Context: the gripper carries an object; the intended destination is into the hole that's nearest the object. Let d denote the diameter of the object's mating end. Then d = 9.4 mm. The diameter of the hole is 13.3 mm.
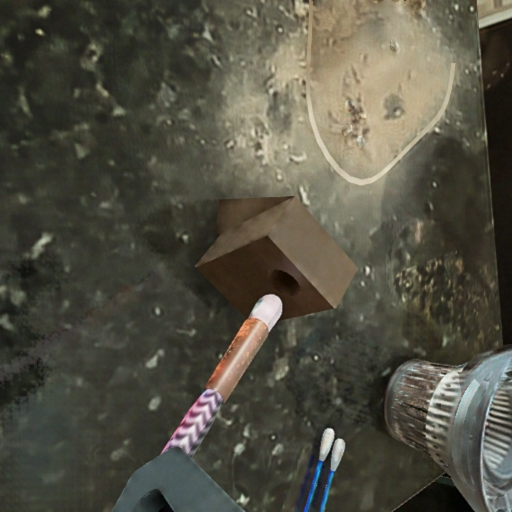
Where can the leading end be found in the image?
(275, 298)
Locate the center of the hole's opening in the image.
(283, 282)
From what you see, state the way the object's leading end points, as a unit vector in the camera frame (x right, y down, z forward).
[0.42, -0.58, 0.70]
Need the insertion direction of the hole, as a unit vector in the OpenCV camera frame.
[0.49, -0.67, 0.55]
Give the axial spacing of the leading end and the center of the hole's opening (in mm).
5 mm
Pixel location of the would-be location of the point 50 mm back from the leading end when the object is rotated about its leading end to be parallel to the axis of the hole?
(199, 413)
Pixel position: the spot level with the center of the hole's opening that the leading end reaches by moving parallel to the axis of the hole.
(281, 288)
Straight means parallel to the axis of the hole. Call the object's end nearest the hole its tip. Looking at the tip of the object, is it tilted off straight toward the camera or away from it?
Away
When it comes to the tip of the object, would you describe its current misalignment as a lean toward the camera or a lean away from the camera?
Away
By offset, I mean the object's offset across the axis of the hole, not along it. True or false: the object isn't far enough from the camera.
False
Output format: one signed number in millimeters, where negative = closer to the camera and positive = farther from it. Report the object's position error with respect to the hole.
4
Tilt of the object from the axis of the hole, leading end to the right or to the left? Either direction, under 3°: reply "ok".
ok
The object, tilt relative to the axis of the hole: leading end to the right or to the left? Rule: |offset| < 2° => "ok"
ok
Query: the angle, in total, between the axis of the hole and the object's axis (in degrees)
11°
